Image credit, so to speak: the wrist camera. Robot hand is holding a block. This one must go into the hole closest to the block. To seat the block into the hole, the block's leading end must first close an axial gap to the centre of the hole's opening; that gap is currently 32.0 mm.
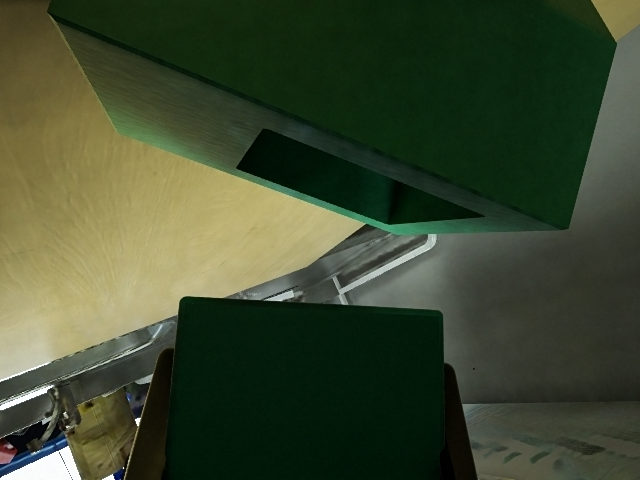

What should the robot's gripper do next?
Tilt the block's back end 14 degrees left and 7 degrees farther from the camera, pivoting on its leading end. Roll it 11 degrees clockwise, as seen from its back end. Shift the block 5 mm farther from the camera. Then slide it straight in.
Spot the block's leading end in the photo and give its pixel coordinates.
(304,309)
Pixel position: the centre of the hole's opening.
(342,188)
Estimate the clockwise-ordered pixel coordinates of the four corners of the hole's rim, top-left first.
(264,127), (488,217), (388,224), (233,167)
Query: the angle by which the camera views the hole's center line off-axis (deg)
78 degrees
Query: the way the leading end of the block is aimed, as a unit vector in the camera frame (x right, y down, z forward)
[0.05, -0.98, 0.20]
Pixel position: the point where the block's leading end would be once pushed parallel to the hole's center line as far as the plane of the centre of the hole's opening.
(343,184)
